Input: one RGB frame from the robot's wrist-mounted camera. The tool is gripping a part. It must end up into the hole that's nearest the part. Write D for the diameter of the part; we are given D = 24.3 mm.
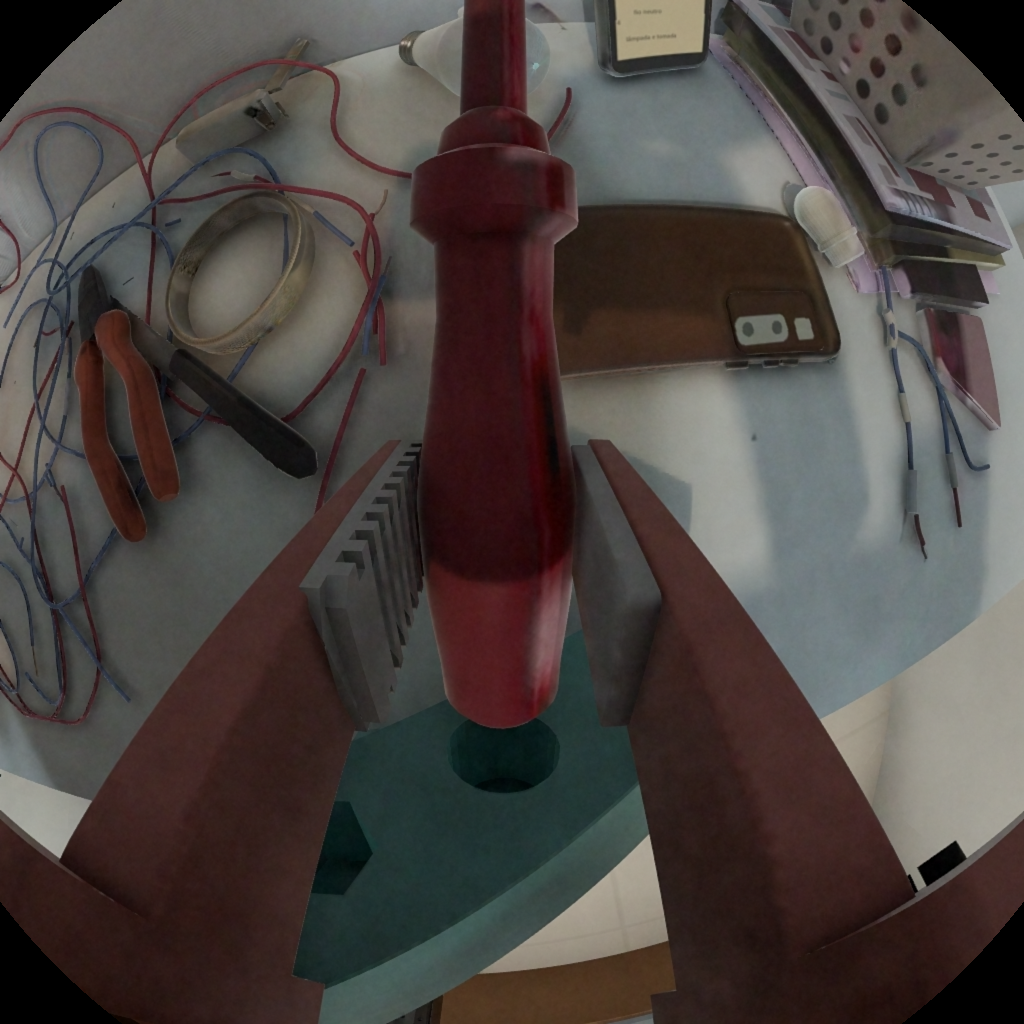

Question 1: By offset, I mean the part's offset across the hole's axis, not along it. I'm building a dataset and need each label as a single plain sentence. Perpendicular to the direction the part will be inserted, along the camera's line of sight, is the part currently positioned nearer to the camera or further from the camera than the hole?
It is positioned further from the camera.

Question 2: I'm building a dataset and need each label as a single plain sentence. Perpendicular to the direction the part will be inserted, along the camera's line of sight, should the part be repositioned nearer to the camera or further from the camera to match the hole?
It should be repositioned nearer to the camera.

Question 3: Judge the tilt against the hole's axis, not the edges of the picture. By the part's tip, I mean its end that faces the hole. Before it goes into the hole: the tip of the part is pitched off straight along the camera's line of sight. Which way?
Away from the lens

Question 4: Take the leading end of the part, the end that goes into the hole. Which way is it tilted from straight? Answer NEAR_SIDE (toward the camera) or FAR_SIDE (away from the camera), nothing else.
FAR_SIDE

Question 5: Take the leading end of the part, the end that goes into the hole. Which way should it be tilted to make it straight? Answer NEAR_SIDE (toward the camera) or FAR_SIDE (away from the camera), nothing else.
NEAR_SIDE
